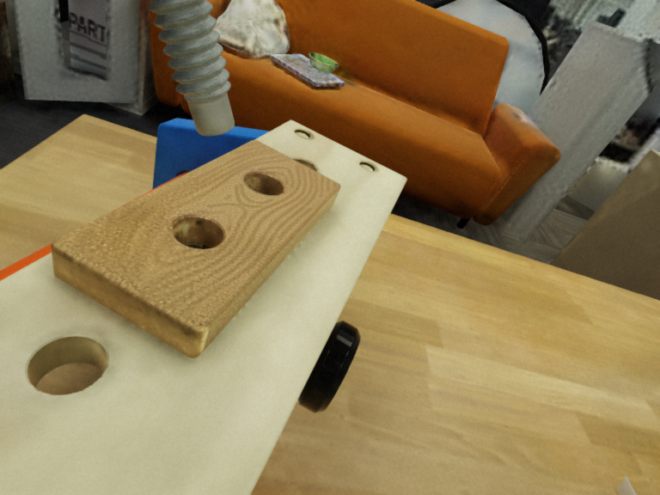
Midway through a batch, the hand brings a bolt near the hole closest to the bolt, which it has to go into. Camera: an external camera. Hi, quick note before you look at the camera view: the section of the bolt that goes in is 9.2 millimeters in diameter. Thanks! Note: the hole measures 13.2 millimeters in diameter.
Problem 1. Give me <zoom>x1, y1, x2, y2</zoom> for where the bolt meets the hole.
<zoom>40, 0, 450, 410</zoom>
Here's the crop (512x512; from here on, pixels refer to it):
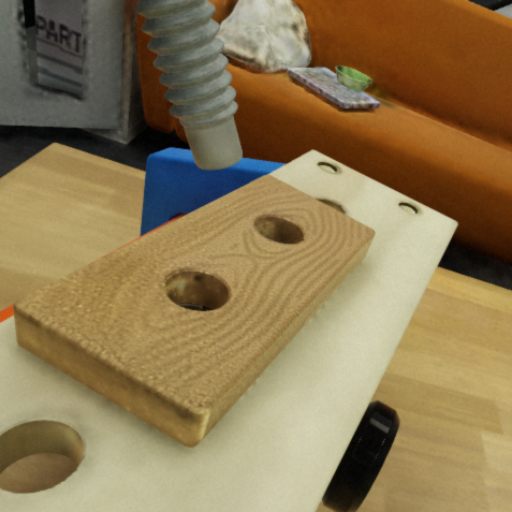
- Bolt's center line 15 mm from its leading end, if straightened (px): (235, 75)
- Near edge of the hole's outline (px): (194, 309)
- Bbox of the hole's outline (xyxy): [164, 269, 229, 309]
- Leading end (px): (219, 160)
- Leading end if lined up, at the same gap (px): (221, 162)
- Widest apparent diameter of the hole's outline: 65 px
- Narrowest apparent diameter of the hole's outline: 39 px
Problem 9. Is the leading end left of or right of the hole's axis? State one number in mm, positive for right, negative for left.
0
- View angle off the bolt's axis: 68 degrees
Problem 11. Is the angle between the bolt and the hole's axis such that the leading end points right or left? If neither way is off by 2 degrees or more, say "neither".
Right
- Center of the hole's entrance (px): (197, 288)
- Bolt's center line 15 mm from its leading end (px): (193, 71)
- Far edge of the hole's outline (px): (201, 270)
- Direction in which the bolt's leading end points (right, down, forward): [0.09, 0.75, 0.65]
